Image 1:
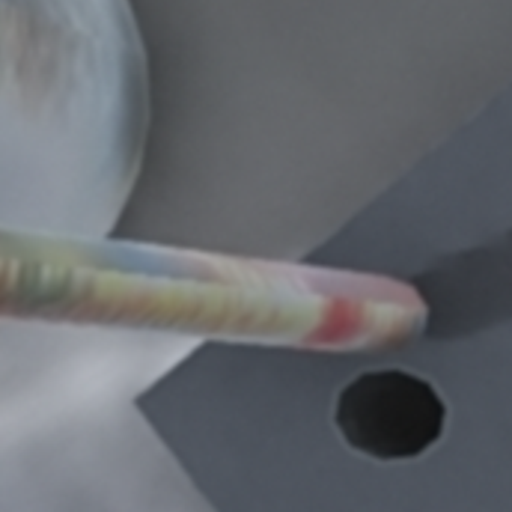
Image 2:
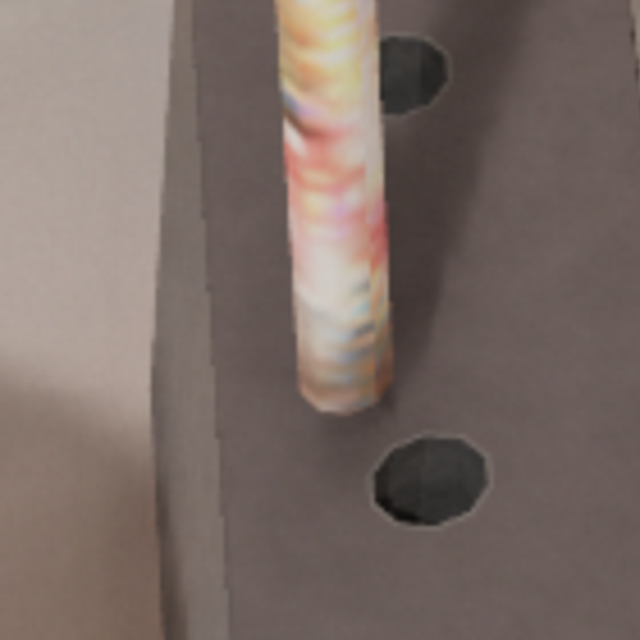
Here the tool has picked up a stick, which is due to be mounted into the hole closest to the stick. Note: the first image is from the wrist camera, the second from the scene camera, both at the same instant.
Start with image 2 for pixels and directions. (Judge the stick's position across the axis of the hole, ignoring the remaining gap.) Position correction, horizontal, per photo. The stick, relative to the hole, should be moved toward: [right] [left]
Right
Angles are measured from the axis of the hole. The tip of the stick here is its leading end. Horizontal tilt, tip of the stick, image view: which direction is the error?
Right
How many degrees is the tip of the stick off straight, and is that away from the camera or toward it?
5°, away from the camera
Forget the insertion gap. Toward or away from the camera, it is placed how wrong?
Too far away from the camera
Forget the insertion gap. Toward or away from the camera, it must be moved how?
Toward the camera
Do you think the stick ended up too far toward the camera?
No
